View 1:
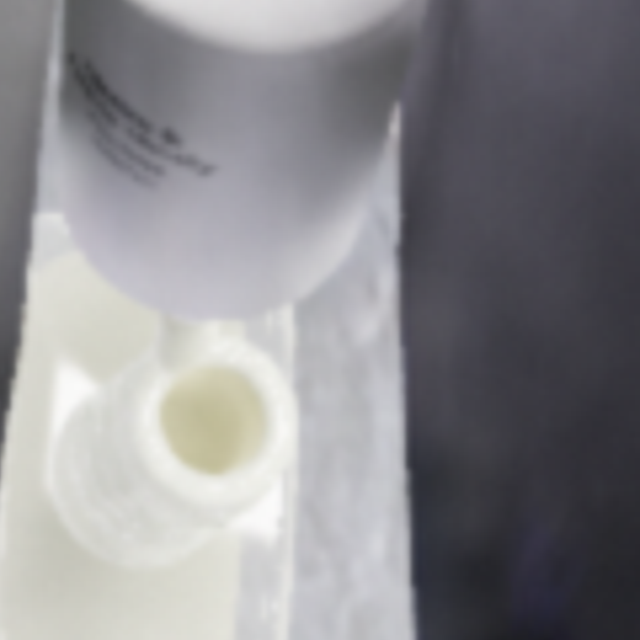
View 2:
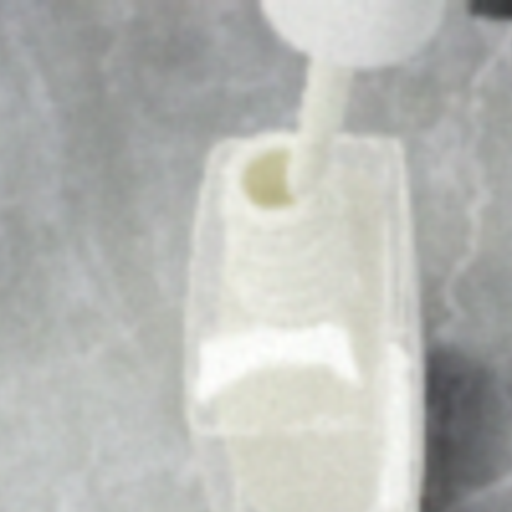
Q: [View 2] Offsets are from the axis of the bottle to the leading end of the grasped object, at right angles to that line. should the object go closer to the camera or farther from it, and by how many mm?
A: farther from the camera, 3.6 mm

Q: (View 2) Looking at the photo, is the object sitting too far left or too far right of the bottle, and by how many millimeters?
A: Too far right, 2.0 mm

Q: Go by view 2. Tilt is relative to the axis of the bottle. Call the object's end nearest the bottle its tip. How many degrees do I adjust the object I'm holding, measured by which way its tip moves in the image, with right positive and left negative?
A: 15.5°

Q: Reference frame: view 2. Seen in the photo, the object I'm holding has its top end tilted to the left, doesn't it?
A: No

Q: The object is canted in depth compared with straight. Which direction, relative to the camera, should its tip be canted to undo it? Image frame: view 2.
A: Toward the camera
